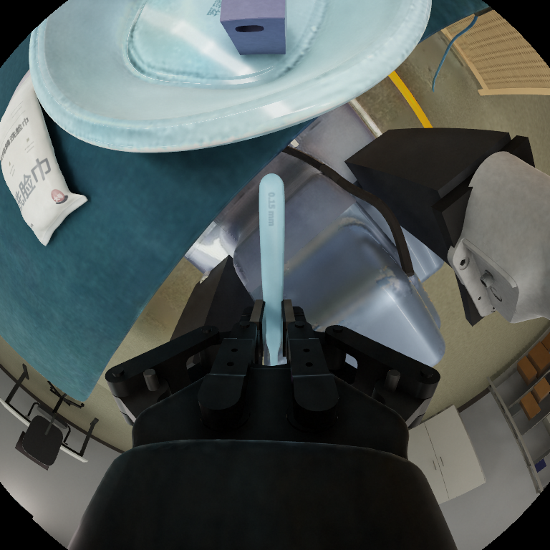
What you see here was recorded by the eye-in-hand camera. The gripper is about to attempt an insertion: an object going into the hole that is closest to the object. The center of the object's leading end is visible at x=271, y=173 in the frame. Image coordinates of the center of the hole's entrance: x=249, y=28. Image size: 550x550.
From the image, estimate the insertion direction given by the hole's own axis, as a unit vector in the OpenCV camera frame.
[0.03, -0.86, -0.51]
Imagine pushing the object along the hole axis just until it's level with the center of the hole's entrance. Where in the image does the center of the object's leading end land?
x=277, y=29
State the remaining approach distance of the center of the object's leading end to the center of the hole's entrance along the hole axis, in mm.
94.7 mm
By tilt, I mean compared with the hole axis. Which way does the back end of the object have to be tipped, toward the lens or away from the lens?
Away from the lens
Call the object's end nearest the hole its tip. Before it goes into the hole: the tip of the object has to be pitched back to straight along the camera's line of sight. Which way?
Toward the lens
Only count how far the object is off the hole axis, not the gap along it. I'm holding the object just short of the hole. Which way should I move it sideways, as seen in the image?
Left.
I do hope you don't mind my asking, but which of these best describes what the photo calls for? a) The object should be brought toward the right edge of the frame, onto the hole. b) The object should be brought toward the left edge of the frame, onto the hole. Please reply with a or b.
b
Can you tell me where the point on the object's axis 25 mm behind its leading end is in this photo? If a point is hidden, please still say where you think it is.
x=271, y=214
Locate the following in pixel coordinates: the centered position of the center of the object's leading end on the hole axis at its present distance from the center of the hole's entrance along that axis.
x=245, y=173
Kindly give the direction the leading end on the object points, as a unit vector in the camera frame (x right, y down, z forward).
[0.02, -0.96, -0.28]
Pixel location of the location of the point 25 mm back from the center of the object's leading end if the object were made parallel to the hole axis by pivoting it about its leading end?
x=270, y=213
